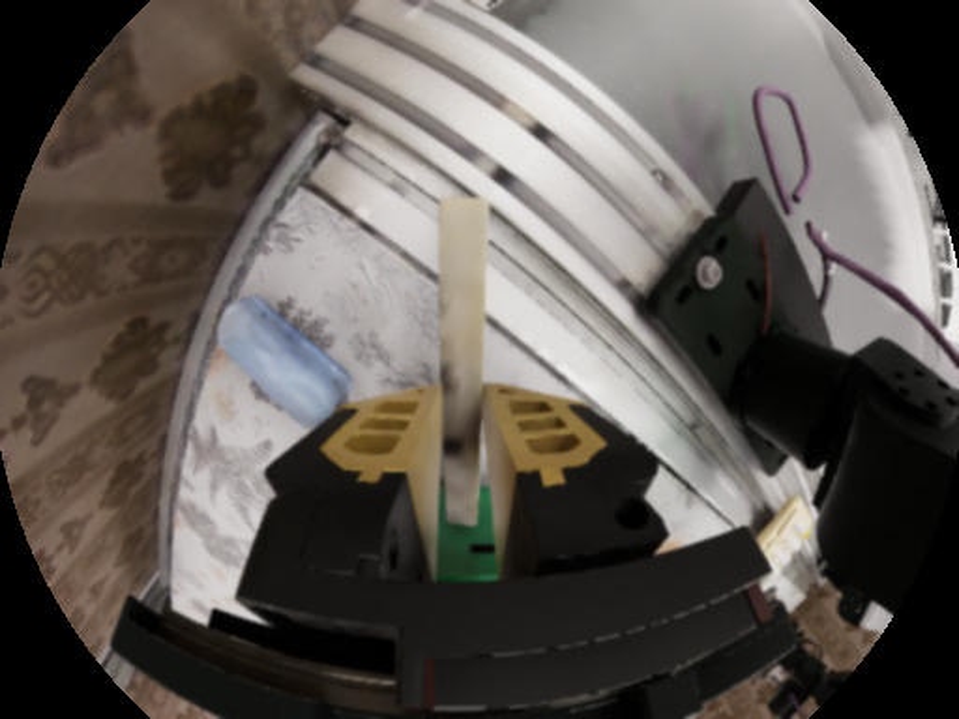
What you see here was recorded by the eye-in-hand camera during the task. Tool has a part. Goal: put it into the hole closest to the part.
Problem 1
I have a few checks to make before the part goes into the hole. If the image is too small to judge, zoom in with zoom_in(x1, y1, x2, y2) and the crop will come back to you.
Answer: zoom_in(380, 410, 570, 600)
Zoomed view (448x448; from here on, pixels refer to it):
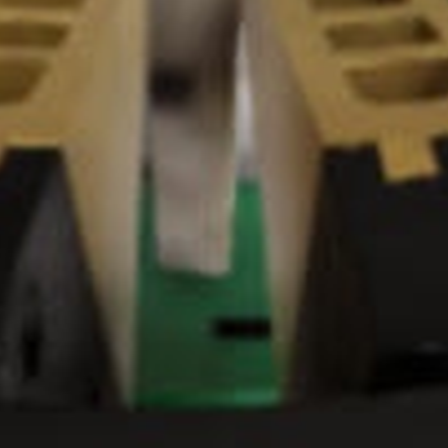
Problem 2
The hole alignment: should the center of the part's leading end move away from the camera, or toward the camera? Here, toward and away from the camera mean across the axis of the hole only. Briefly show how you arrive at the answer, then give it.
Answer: Leading end at [193, 266], hole at [260, 328]
Gap along the axis ≈ 7.4 mm
Pushed straight in, it lands at [193, 292]
Its miss has a component of 33.3 px away from the camera
Scale that way ≈ 3.64 px/mm
Offset = 33.3 / 3.64 = 9.1 mm
=> Toward
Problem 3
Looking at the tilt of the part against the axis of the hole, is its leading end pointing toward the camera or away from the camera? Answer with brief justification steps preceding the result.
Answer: Leading end at [193, 266]
50 mm back along its center line: [192, 67]
If it were straight, that would be at [198, 42]
The difference has a component of 22.4 px toward the camera
At about 3.09 px/mm, that's 22.4 / 3.09 = 7.2 mm
Its tail end leans asin(7.2 / 50) = 8° that way, so its leading end points away from the camera
=> Away
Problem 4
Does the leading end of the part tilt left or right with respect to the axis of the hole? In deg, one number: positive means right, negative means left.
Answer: 0
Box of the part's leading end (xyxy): [157, 256, 230, 276]
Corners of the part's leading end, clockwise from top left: [160, 256], [230, 264], [228, 276], [157, 267]
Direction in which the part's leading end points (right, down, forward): [-0.03, 0.91, 0.42]
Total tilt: 8°
